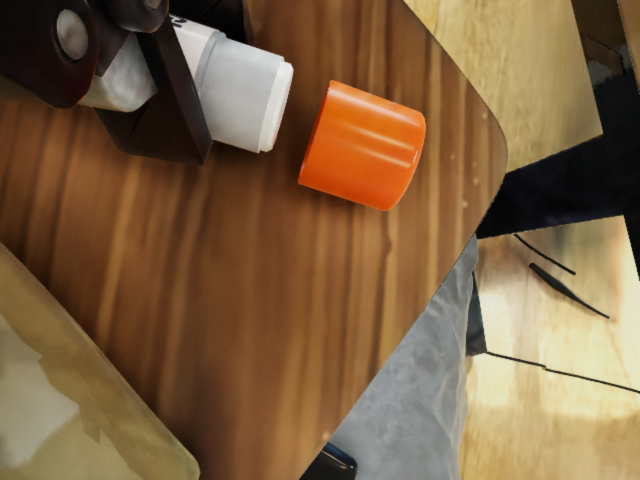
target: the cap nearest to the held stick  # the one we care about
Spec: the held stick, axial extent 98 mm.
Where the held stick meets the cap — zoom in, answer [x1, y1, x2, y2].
[130, 0, 360, 230]
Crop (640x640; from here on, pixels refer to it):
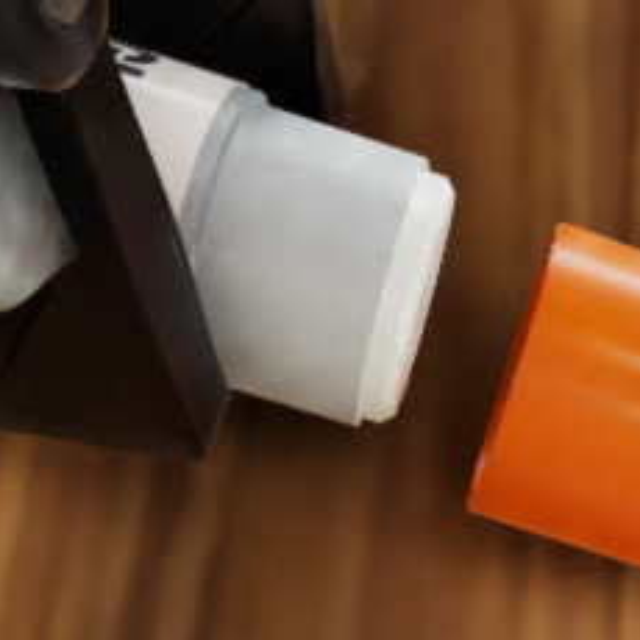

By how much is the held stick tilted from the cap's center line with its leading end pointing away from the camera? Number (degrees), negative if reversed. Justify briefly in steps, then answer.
If it were straight, the held stick would be seen about 92° from end-on
It's seen about 93° from end-on
Its rear end leans 93 - 92 = 1° farther from the camera, so its leading end points closer to the camera
So: -1

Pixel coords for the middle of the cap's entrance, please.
(511, 370)

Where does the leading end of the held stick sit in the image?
(425, 307)

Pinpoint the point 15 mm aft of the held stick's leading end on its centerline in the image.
(266, 257)

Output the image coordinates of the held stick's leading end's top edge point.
(459, 182)

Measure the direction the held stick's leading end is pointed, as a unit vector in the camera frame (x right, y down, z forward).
[0.96, 0.27, 0.11]

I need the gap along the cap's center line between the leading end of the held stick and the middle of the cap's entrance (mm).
9.2

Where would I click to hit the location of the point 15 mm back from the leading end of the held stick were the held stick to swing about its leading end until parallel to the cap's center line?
(267, 252)

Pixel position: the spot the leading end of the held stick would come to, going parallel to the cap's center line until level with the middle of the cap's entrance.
(520, 340)
